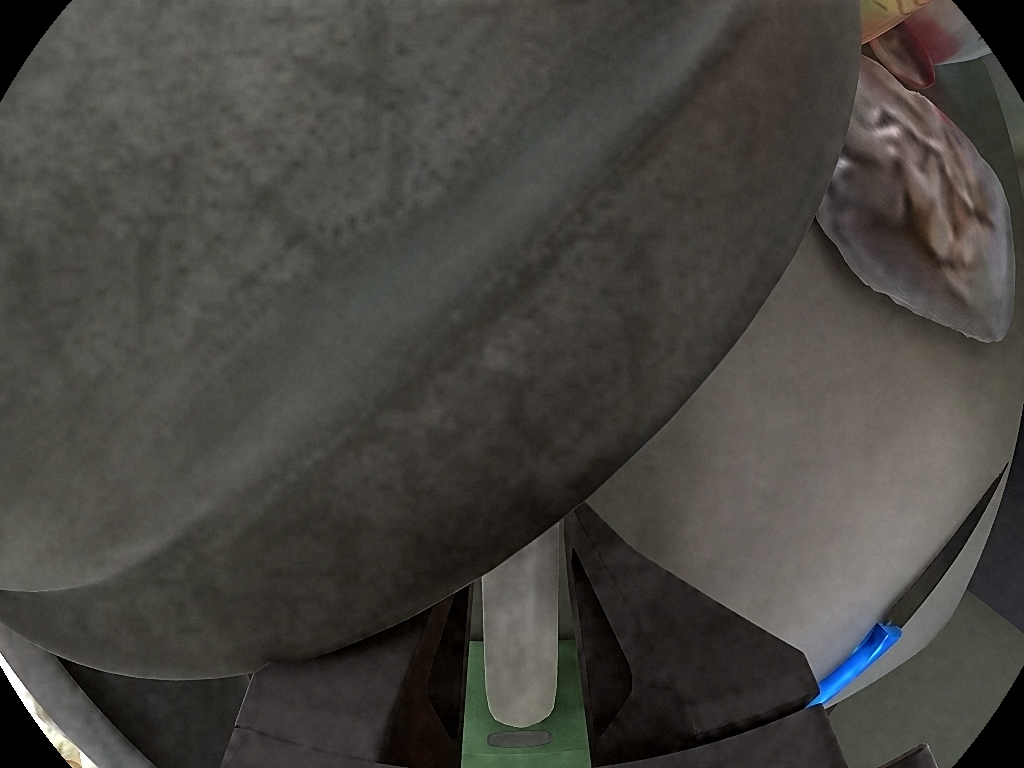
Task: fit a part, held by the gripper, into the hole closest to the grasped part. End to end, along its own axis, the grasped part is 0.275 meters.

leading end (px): [521, 719]
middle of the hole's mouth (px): [519, 739]
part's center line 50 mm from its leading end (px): [521, 647]
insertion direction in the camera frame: [-0.04, 0.98, 0.18]
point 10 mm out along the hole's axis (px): [521, 728]
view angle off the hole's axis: 29.3 degrees
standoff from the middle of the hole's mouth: 18.3 mm
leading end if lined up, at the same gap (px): [522, 719]
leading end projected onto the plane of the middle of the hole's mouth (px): [519, 739]
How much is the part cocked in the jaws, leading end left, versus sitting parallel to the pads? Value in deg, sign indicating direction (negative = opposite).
-0.3
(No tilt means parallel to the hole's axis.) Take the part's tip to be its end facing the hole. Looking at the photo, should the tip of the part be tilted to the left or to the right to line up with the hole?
To the left.
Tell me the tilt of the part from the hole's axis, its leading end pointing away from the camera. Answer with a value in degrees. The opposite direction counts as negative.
1.2
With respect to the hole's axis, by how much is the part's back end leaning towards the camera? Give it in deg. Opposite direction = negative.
1.2
